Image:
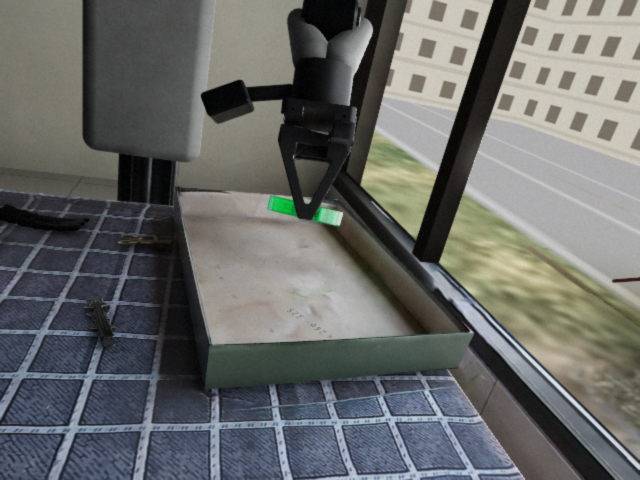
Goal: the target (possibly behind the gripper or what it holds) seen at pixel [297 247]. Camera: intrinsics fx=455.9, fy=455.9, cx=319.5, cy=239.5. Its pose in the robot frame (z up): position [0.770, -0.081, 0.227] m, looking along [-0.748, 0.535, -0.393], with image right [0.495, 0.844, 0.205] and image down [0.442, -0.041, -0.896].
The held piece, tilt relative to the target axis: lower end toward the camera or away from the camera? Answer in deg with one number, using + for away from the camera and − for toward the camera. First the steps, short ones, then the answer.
If it were straight, the held piece would be seen about 69° from end-on
It's seen about 89° from end-on
Its top leans 89 - 69 = 20° away from the camera, so its lower end points toward the camera
Final answer: -20

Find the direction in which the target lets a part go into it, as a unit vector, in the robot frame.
[0.00, 0.00, -1.00]

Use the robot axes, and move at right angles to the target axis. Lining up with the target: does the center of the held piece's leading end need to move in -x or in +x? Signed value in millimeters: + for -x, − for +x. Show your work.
Move right ≈ -0.2 mm, along [0.54, 0.84, 0.00]
Move away from the camera ≈ -37.1 mm, along [-0.84, 0.54, 0.00]
x: -0.2 × 0.54 + -37.1 × -0.84 = 31.1 mm
Final answer: -31.1

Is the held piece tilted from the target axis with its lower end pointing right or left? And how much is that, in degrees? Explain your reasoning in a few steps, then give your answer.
Lower end at [303, 218]
10 mm back along its center line: [305, 208]
If it were straight, that would be at [305, 209]
The difference has a component of 0.2 px right
At about 0.96 px/mm, that's 0.2 / 0.96 = 0.2 mm
Its top leans asin(0.2 / 10) = 1° that way, so its lower end points left
Final answer: Left, 1 deg

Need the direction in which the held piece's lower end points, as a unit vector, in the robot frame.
[0.28, -0.21, -0.94]

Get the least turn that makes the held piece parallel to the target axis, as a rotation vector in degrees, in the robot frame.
[12, 16, 0]

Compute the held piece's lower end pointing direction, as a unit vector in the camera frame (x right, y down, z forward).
[-0.23, 0.97, 0.05]

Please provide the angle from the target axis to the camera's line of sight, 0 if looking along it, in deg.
65 deg

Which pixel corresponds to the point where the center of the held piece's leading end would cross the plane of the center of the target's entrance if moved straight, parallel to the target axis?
[300, 233]
